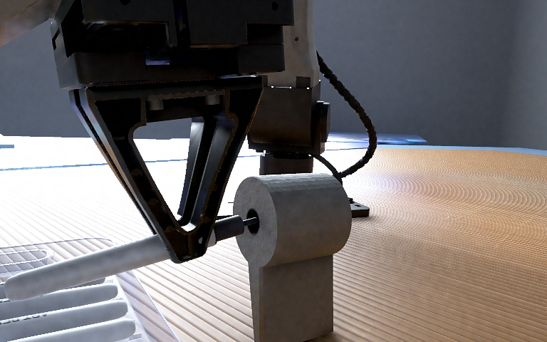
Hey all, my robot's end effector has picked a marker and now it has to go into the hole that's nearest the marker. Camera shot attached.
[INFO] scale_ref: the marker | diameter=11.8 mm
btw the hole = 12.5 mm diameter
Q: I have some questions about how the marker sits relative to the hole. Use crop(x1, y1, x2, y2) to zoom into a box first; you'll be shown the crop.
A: crop(190, 160, 290, 260)
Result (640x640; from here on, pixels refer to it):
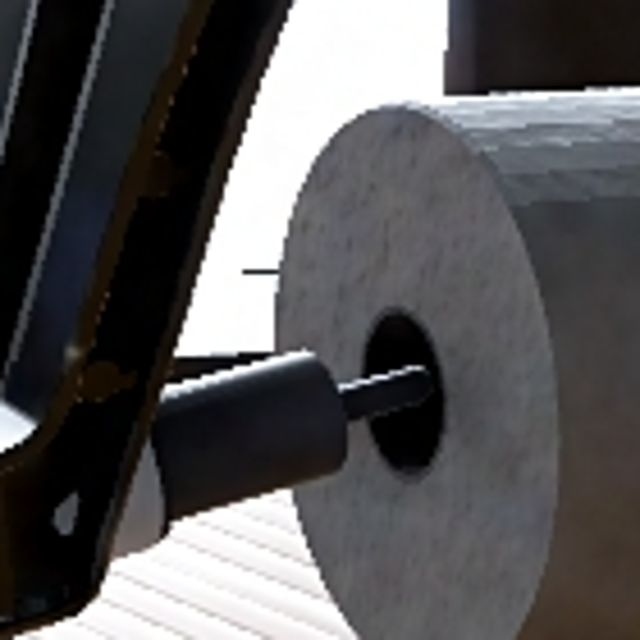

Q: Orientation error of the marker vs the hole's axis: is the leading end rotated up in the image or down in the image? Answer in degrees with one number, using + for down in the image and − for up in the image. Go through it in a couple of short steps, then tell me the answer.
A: Leading end at (431, 380)
20 mm back along its center line: (185, 450)
If it were straight, that would be at (185, 409)
The difference has a component of 41.5 px down in the image
At about 14.31 px/mm, that's 41.5 / 14.31 = 2.9 mm
Its back end leans asin(2.9 / 20) = 8° that way, so its leading end points up in the image
Final answer: -8

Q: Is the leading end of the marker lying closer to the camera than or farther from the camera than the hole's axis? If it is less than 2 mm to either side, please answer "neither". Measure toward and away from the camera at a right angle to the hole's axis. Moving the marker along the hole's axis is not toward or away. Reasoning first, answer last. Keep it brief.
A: Leading end at (431, 380), hole at (402, 393)
Gap along the axis ≈ 0.6 mm
Pushed straight in, it lands at (437, 380)
Its miss has a component of 36.8 px closer to the camera
Scale that way ≈ 6.5 px/mm
Offset = 36.8 / 6.5 = 5.7 mm
Final answer: Closer
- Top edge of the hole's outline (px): (393, 312)
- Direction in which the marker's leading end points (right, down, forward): [0.84, -0.19, 0.50]
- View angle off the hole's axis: 61°
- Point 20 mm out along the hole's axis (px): (160, 422)
